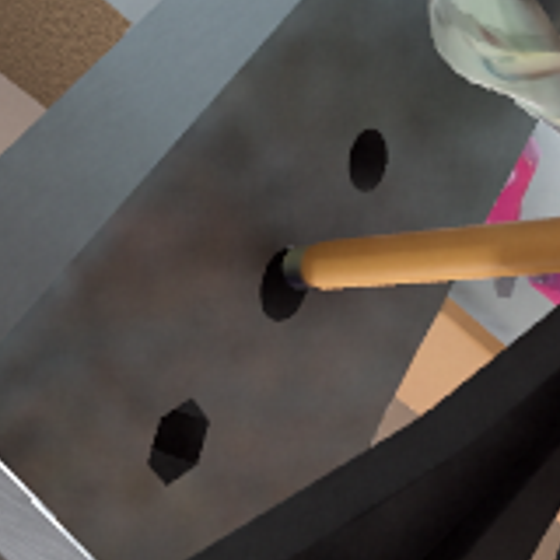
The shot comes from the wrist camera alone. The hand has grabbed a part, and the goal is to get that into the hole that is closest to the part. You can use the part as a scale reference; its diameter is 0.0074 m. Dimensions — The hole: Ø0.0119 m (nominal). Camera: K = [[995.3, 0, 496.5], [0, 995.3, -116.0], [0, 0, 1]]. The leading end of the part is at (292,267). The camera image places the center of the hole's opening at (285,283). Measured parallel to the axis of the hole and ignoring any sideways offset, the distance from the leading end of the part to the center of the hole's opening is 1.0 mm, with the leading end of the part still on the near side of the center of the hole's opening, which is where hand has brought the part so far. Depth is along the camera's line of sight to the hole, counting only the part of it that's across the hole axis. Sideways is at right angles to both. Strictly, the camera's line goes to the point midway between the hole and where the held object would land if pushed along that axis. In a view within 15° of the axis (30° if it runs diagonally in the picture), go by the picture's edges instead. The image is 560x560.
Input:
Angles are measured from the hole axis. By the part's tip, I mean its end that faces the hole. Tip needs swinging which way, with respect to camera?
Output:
Toward the camera.
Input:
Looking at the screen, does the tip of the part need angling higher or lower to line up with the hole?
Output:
Higher
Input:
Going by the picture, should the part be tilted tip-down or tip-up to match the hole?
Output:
tip-up
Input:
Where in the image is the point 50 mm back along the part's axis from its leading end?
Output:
(527,247)
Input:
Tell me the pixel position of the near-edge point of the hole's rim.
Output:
(261,279)
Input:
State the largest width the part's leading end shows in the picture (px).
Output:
41 px
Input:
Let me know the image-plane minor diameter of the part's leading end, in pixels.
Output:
29 px
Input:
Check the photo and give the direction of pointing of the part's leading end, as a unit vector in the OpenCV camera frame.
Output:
[-0.78, 0.27, 0.56]
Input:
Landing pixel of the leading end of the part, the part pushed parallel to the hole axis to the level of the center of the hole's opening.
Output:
(288,266)
